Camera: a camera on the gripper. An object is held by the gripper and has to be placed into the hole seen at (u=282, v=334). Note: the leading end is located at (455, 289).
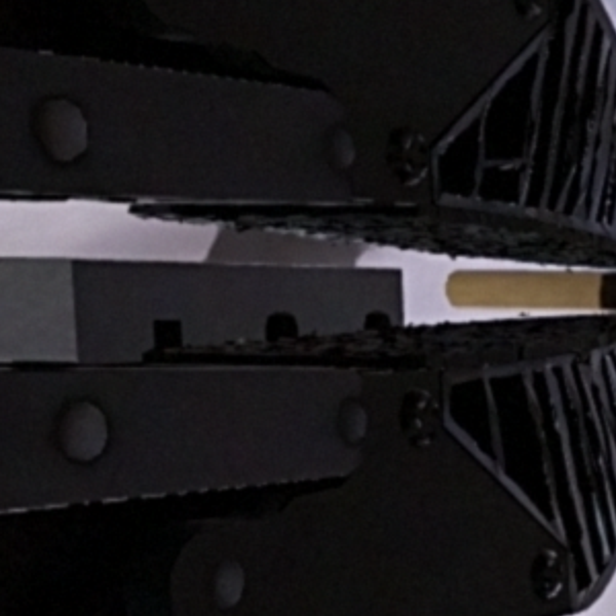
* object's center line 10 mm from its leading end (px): (520, 290)
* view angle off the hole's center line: 50 deg
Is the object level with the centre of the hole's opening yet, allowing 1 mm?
no
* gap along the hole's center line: 30.9 mm
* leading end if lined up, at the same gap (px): (486, 339)
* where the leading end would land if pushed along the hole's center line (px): (244, 286)
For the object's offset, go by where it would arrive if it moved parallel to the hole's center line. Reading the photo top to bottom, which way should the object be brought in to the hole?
Toward the bottom
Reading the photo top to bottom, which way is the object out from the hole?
Toward the top
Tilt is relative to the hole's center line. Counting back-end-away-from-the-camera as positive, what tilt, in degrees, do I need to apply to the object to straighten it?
5 degrees
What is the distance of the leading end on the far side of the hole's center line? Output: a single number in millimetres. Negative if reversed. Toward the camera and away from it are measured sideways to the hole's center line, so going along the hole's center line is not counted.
-6.5
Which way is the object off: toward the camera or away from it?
Toward the camera, 6.5 mm.
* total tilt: 5 deg
